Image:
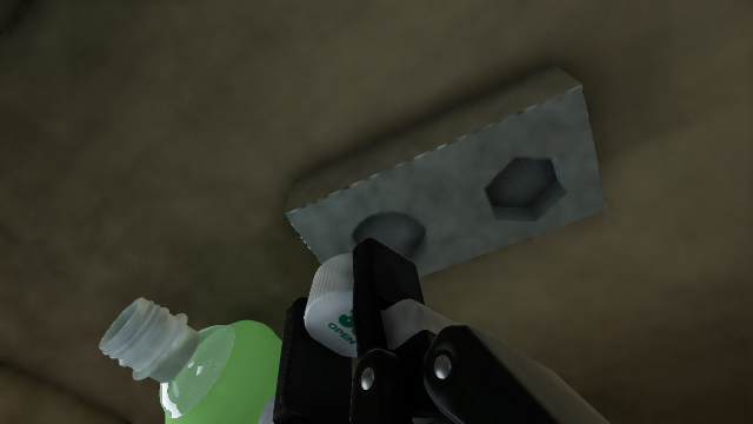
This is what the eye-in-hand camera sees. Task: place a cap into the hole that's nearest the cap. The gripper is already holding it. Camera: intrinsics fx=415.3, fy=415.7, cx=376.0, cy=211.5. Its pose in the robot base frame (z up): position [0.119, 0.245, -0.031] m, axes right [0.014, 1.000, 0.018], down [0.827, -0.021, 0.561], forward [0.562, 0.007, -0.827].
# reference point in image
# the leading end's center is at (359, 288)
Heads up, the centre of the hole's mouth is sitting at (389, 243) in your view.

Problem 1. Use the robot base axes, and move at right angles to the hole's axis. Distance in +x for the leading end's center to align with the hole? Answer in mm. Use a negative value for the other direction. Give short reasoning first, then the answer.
Move right ≈ 11.2 mm, along [-0.01, 1.00, 0.00]
Move away from the camera ≈ 7.8 mm, along [1.00, 0.01, 0.00]
x: 11.2 × -0.01 + 7.8 × 1.0 = 7.7 mm
So: 7.7
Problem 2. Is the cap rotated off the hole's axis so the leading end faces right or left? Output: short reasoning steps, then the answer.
Leading end at (359, 288)
10 mm back along its center line: (356, 311)
If it were straight, that would be at (358, 311)
The difference has a component of 2.8 px left
At about 3.3 px/mm, that's 2.8 / 3.3 = 0.8 mm
Its back end leans asin(0.8 / 10) = 5° that way, so its leading end points right
So: Right
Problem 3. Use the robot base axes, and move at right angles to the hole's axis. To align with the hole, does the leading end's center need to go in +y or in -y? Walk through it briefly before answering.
Move right ≈ 11.2 mm, along [-0.01, 1.00, 0.00]
Move away from the camera ≈ 7.8 mm, along [1.00, 0.01, 0.00]
y: 11.2 × 1.0 + 7.8 × 0.01 = 11.3 mm
So: +y
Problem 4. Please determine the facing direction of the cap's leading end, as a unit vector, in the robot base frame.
[0.00, 0.08, -1.00]
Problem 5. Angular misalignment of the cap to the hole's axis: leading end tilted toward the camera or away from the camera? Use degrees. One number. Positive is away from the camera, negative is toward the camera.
0
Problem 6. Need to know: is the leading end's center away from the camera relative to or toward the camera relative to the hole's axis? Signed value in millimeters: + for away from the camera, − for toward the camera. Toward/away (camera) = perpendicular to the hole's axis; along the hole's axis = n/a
-7.8
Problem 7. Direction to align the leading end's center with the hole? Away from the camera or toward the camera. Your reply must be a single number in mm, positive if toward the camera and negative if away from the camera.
-7.8
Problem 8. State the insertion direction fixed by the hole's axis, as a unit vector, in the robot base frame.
[0.00, 0.00, -1.00]
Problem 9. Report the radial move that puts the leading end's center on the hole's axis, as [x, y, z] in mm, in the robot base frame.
[7.7, 11.2, 0.0]
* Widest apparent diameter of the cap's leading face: 93 px
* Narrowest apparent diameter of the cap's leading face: 67 px
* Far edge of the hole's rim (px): (389, 273)
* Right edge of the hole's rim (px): (428, 242)
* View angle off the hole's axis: 39°
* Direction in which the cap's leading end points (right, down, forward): [0.07, -0.56, 0.82]
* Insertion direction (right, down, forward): [-0.02, -0.56, 0.83]
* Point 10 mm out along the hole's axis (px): (390, 260)
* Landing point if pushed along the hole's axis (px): (360, 228)
